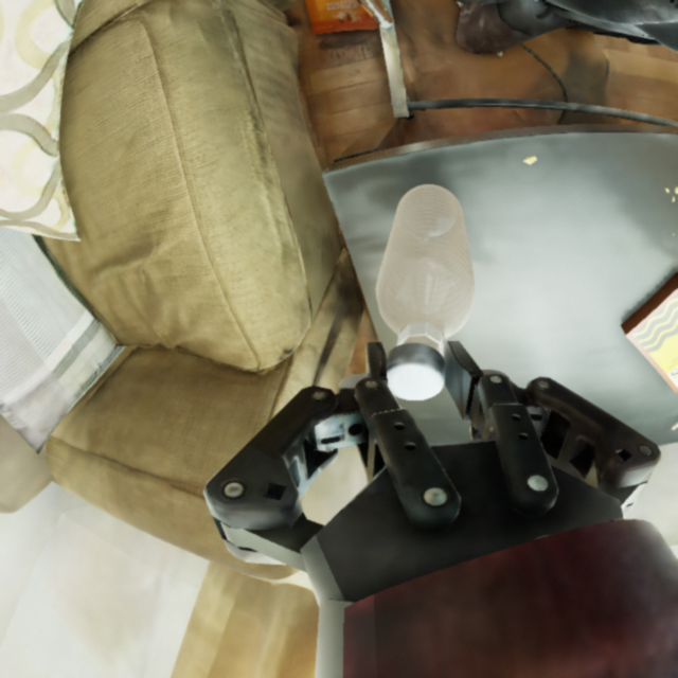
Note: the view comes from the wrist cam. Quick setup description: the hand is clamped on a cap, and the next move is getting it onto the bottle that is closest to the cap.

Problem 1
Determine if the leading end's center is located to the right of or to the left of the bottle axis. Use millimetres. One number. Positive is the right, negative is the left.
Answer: -2.1

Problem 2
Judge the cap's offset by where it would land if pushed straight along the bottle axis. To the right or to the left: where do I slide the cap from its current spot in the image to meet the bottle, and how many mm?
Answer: To the right, 2.1 mm

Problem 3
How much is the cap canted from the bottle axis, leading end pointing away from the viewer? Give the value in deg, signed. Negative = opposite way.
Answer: -4

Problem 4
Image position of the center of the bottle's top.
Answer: (420, 351)

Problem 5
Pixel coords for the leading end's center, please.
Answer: (414, 363)

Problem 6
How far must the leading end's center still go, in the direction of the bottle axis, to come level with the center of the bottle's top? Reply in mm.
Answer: 9.0 mm

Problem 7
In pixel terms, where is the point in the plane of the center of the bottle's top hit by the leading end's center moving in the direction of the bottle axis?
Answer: (416, 351)

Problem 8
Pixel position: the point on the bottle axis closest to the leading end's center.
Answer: (418, 363)
